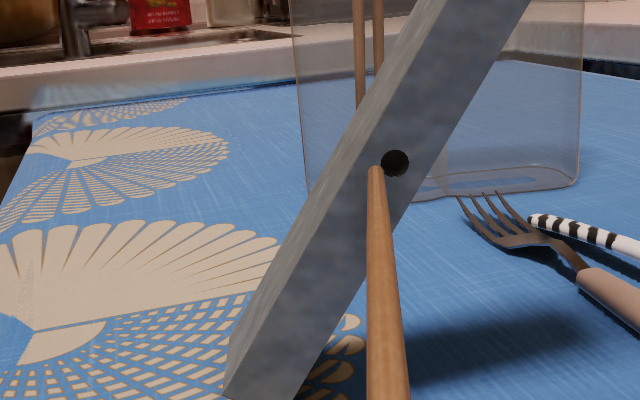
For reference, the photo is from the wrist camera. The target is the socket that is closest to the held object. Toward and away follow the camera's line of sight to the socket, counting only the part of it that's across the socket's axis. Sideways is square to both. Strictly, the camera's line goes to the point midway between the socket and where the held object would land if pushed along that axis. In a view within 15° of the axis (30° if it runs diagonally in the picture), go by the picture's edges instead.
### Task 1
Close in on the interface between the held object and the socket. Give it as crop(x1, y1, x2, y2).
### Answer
crop(330, 130, 450, 250)
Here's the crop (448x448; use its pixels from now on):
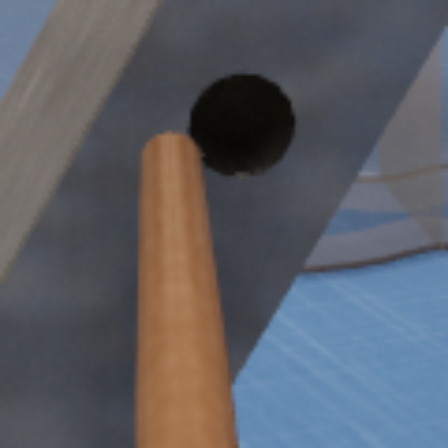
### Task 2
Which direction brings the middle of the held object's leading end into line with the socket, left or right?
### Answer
right
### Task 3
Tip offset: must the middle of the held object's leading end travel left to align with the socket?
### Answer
no
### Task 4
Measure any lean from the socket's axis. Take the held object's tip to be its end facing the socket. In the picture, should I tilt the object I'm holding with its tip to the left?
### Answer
Yes
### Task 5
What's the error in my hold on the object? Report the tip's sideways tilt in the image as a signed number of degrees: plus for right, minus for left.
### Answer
8.9°
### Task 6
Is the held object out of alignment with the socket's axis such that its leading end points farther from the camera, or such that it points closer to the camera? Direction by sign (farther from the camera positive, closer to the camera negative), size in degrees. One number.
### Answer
-3.1
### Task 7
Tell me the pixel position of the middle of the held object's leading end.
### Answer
[170, 154]
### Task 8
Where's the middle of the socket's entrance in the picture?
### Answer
[241, 126]
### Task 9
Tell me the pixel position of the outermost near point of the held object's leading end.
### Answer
[155, 130]
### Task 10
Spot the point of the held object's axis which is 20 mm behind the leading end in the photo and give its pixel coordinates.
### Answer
[177, 289]
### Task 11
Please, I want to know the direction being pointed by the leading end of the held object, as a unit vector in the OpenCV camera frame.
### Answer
[0.05, -0.40, 0.91]
